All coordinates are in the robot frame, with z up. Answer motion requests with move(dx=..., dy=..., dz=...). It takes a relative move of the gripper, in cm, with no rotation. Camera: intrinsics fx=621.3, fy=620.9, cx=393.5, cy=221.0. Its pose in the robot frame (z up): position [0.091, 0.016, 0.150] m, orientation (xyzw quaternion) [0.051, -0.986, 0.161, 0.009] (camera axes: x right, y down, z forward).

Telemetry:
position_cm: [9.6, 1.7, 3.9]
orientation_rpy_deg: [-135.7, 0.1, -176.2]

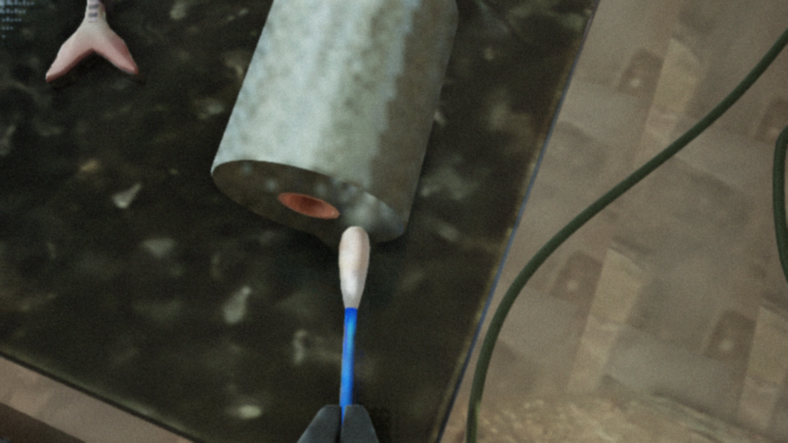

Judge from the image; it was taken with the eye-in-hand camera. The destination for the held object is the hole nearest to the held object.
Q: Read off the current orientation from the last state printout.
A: [-135.7, 0.1, -176.2]
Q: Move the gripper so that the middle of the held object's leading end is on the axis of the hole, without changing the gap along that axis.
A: move(dx=0.9, dy=-0.1, dz=0.4)
